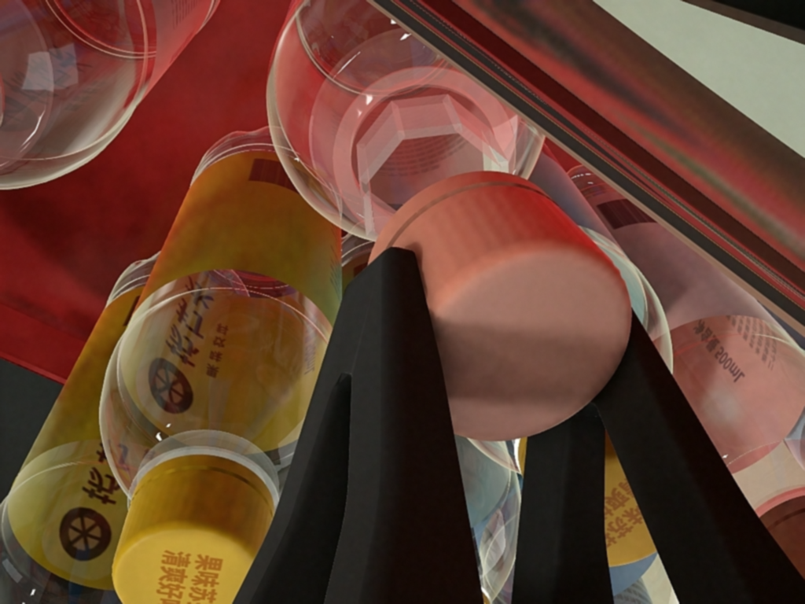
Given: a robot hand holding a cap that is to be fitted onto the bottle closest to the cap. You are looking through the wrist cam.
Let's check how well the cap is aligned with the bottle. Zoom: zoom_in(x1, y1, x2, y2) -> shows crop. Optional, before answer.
zoom_in(220, 50, 610, 440)
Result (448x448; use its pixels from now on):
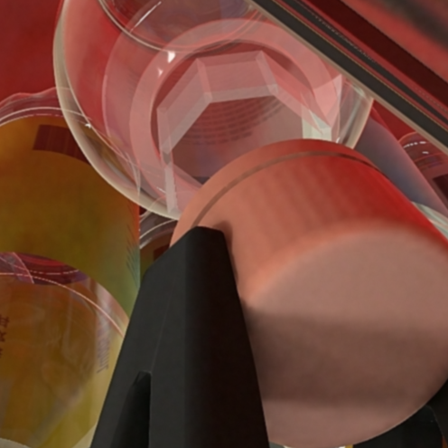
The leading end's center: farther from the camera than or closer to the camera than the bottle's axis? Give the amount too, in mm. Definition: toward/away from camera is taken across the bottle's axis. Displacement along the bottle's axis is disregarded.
5 mm farther
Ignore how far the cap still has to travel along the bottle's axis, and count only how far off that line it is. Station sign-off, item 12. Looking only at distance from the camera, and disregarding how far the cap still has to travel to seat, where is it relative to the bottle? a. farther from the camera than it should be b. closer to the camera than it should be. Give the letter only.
a
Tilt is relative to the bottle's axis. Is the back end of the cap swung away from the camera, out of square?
Yes
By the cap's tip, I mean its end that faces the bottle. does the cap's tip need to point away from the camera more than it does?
yes
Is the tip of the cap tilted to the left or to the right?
The tip is tilted to the left.
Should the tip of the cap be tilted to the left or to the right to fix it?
The tip should be tilted to the right.
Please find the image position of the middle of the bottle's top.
(248, 171)
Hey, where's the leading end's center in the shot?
(285, 253)
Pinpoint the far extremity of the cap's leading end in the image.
(310, 344)
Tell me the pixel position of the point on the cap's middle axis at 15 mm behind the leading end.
(333, 320)
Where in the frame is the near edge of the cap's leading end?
(257, 148)
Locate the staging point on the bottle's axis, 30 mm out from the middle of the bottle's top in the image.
(277, 274)
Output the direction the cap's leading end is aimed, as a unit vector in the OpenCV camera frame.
[-0.28, -0.51, 0.81]
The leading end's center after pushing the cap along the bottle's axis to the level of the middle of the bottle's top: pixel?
(269, 203)
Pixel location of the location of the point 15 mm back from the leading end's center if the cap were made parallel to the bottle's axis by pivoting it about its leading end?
(305, 314)
